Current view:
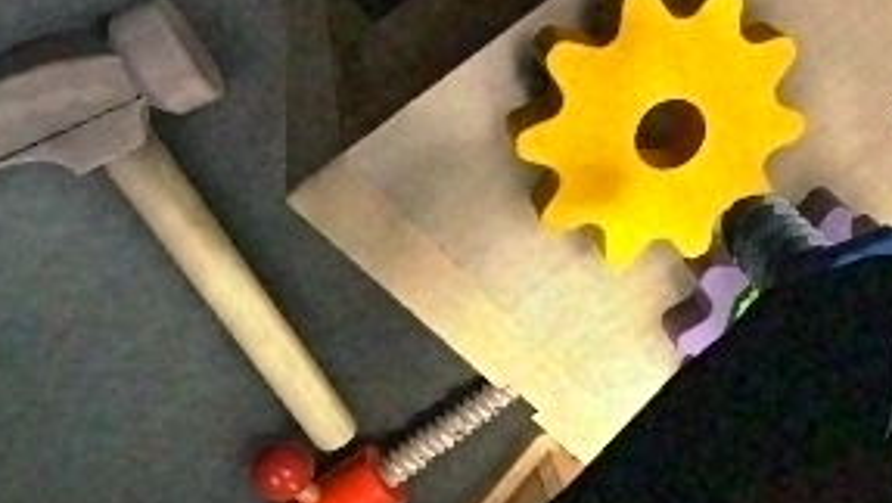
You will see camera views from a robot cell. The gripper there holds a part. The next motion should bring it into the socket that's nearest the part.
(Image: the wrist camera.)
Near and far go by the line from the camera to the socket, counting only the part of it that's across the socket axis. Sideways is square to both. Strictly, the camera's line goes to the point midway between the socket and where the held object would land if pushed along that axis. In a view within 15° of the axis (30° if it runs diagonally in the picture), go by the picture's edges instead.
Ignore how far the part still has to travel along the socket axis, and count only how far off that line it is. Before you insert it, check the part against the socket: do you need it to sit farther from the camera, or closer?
Closer

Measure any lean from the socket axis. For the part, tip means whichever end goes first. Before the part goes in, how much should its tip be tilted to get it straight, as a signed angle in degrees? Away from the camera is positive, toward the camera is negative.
-12°

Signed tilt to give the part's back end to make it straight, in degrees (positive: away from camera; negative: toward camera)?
+12°
